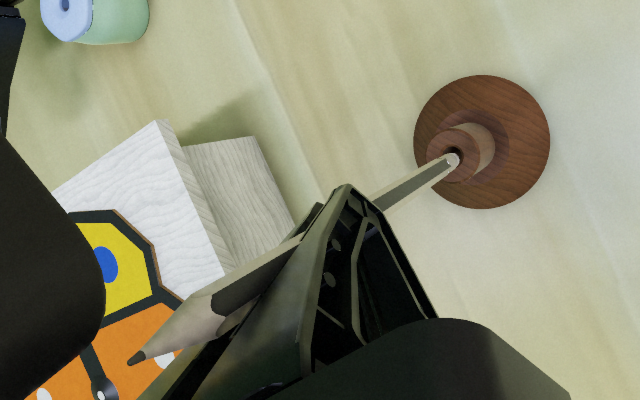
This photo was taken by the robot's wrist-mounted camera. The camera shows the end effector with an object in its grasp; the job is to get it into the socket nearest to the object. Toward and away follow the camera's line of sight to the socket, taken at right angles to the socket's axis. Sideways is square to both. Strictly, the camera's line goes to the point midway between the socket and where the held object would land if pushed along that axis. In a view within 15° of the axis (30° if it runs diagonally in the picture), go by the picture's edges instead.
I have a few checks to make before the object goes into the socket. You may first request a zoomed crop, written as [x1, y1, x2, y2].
[390, 100, 490, 200]
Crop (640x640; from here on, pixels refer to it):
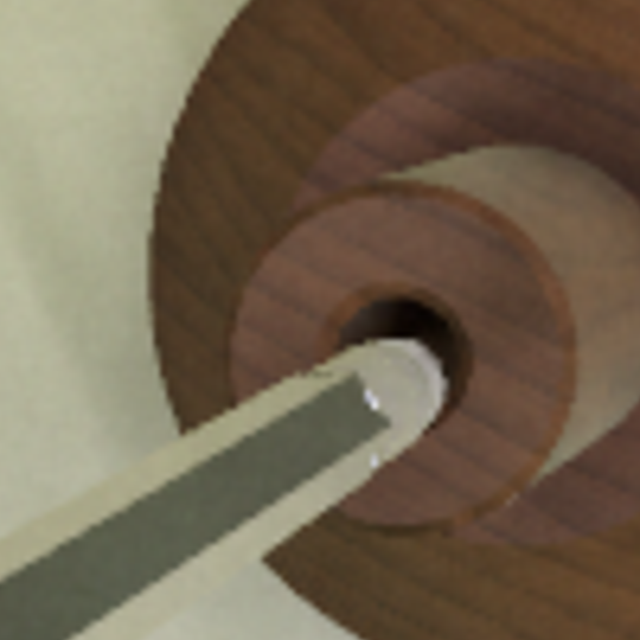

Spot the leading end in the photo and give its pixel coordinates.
[398, 385]

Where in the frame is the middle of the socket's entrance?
[392, 361]

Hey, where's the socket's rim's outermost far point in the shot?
[330, 392]

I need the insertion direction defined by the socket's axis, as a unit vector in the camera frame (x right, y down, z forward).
[0.46, -0.19, 0.87]

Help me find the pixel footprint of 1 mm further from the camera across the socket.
13.7

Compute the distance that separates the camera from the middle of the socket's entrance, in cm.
26.4 cm

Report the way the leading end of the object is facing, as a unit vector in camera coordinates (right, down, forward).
[0.43, -0.20, 0.88]

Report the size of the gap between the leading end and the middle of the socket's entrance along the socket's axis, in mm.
17.4

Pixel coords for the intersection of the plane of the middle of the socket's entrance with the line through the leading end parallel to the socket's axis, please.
[459, 354]

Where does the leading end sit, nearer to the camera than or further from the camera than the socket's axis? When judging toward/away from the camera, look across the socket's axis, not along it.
Nearer

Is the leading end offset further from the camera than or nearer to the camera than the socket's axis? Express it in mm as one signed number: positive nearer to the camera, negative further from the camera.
4.5

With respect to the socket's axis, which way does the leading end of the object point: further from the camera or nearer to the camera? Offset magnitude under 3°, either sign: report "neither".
neither

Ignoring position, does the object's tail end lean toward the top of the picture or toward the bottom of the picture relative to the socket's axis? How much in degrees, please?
1° down

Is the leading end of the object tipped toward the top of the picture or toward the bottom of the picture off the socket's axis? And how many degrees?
1° up

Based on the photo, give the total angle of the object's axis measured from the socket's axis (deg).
2
